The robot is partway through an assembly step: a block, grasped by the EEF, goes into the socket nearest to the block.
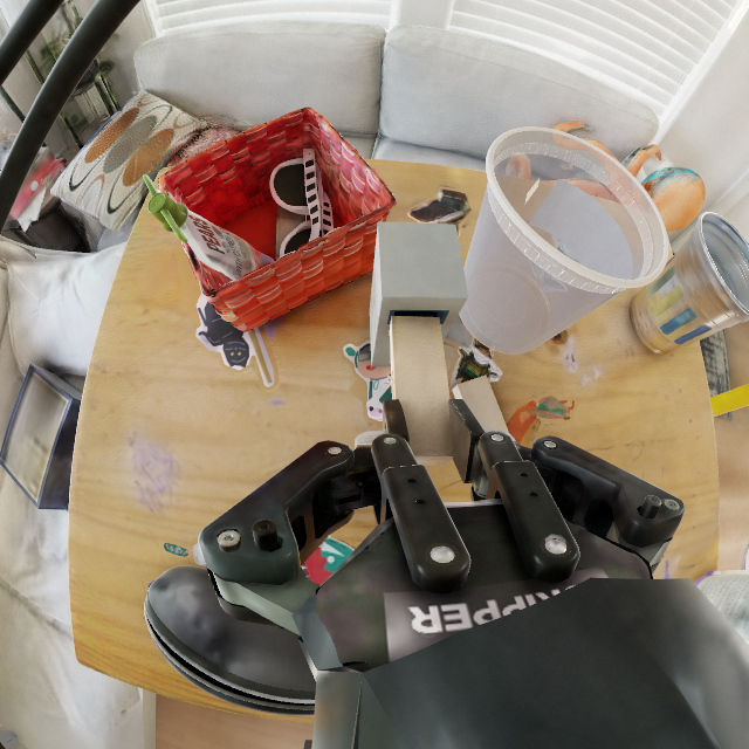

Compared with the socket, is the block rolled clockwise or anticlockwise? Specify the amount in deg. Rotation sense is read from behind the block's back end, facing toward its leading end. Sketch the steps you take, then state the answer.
Across its leading end, its midline runs from (390, 323) to (437, 324)
Matched to the socket, that would run from (390, 323) to (437, 324)
So it's rolled about 0°
Answer: 0°

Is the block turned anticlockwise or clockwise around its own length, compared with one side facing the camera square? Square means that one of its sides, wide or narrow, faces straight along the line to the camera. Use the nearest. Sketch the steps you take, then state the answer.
Across its leading end, its midline runs from (390, 323) to (437, 324)
Square to the camera, that would run from (390, 326) to (437, 322)
So it's rolled about 10° clockwise
Answer: Clockwise

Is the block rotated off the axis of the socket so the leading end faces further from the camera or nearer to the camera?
Further

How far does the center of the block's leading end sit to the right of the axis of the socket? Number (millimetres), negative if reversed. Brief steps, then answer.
Leading end at (413, 324), socket at (417, 317)
Gap along the axis ≈ 3.7 mm
Pushed straight in, it lands at (413, 317)
Its miss has a component of 4.3 px to the left
Scale that way ≈ 1.88 px/mm
Offset = 4.3 / 1.88 = 2.3 mm
Answer: -2.3

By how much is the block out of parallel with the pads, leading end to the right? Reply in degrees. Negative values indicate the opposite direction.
0

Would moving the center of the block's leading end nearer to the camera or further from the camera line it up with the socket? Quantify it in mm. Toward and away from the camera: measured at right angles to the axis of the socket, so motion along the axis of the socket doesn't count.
0.0 mm

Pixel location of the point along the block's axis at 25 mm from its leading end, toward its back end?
(417, 364)

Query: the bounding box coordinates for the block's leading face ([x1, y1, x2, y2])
[389, 315, 439, 332]

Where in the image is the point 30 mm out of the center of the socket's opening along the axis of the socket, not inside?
(422, 371)

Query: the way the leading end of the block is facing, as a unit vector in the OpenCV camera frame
[-0.01, -0.87, 0.50]

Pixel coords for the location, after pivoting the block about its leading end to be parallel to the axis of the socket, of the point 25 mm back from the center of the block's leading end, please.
(417, 369)

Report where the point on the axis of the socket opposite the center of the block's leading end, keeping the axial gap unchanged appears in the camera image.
(418, 323)
